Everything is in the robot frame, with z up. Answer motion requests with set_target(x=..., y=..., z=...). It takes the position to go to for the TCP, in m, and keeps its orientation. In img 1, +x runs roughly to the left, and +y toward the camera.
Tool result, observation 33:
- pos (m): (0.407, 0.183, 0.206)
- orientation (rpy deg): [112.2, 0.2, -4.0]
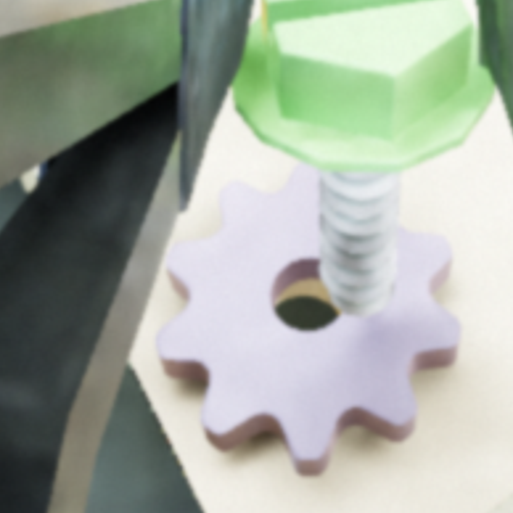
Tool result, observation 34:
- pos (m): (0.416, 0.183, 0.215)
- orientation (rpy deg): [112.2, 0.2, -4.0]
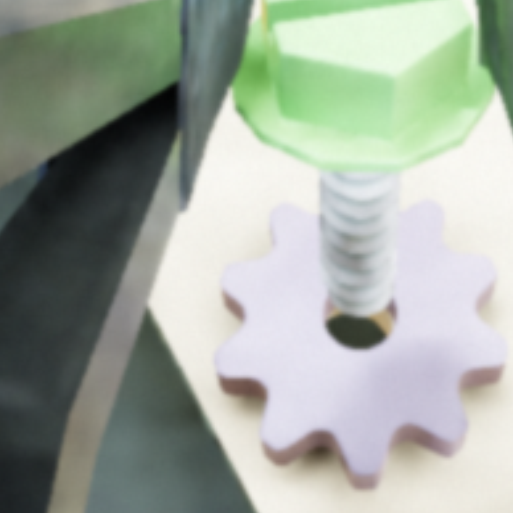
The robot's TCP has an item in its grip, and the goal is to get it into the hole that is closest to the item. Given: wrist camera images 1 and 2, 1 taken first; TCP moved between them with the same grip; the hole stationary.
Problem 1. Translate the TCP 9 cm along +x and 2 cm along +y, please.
set_target(x=0.506, y=0.203, z=0.215)
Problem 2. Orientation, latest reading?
[112.2, 0.2, -4.0]
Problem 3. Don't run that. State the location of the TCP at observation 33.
(0.407, 0.183, 0.206)
